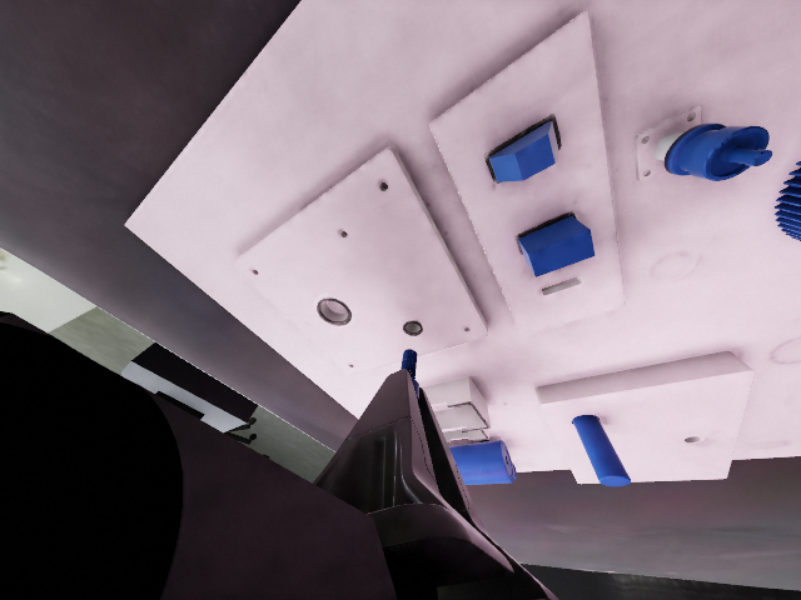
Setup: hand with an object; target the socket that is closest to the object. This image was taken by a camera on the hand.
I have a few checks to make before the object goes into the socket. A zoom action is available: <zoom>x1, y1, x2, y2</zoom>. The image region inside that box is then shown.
<zoom>340, 270, 470, 400</zoom>
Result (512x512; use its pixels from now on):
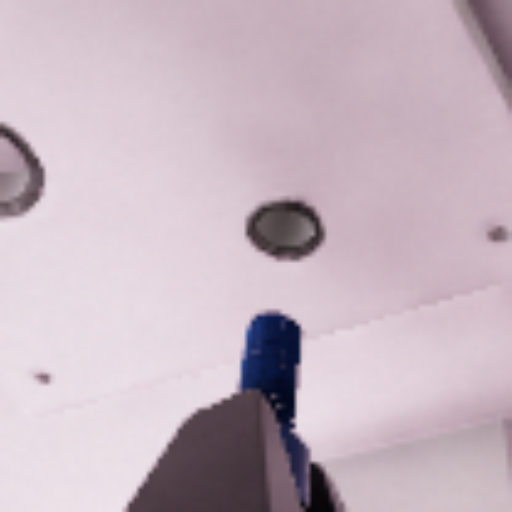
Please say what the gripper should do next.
Shift the object 3.7 mm nearer to the camera. Then guide it straight in.
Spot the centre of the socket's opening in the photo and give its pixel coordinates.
[285, 230]
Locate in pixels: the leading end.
[274, 329]
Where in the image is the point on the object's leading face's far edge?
[272, 348]
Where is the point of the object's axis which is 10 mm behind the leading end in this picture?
[268, 385]
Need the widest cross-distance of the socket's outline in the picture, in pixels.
57
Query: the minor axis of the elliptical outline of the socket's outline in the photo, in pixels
41
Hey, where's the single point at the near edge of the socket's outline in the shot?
[287, 209]
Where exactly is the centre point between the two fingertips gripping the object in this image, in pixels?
[247, 439]
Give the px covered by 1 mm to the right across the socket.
6.4
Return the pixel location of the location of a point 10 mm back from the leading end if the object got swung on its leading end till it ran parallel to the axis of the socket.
[267, 386]
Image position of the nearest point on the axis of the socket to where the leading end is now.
[274, 311]
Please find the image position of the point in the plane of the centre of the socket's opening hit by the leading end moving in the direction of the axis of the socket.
[285, 247]
